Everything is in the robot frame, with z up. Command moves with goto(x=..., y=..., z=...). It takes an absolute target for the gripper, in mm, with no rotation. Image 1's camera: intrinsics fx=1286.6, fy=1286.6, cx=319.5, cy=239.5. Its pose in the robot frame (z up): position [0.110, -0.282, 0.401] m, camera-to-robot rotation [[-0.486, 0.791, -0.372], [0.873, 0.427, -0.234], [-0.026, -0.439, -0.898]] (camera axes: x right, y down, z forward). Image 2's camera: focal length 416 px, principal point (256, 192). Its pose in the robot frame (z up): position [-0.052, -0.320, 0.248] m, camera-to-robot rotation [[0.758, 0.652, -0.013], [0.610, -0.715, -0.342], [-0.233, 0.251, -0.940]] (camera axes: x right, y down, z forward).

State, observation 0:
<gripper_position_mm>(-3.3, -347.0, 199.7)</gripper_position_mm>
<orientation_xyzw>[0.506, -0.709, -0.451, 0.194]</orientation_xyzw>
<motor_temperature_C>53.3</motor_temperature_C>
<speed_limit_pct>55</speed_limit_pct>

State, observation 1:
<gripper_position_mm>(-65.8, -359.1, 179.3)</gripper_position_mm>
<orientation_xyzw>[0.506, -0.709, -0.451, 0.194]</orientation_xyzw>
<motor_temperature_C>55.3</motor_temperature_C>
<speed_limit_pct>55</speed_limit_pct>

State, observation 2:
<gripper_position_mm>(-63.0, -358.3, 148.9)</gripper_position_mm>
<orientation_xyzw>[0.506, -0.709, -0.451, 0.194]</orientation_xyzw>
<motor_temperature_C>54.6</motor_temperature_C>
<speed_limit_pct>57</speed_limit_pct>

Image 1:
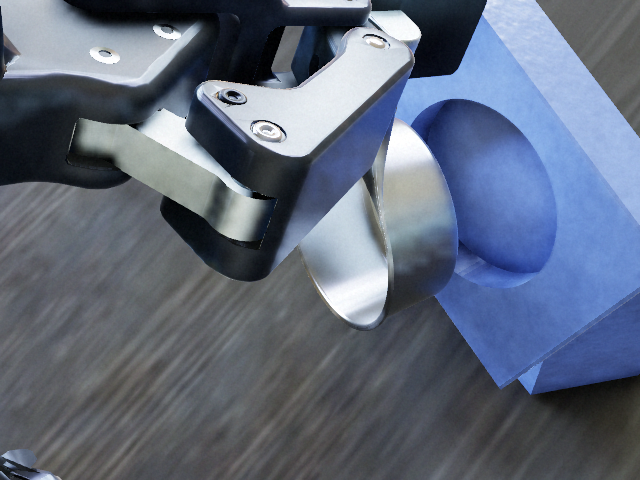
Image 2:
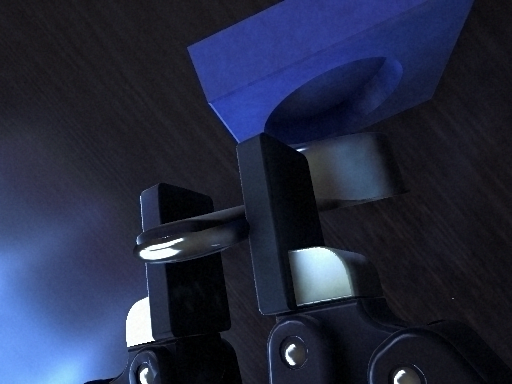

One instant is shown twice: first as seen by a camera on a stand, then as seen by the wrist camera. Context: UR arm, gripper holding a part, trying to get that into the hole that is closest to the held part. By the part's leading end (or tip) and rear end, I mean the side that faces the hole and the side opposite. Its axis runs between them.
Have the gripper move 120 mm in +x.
goto(x=57.0, y=-358.3, z=148.9)
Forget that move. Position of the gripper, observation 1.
(-65.8, -359.1, 179.3)
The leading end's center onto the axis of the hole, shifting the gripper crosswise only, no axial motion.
goto(x=-63.0, y=-345.0, z=159.6)
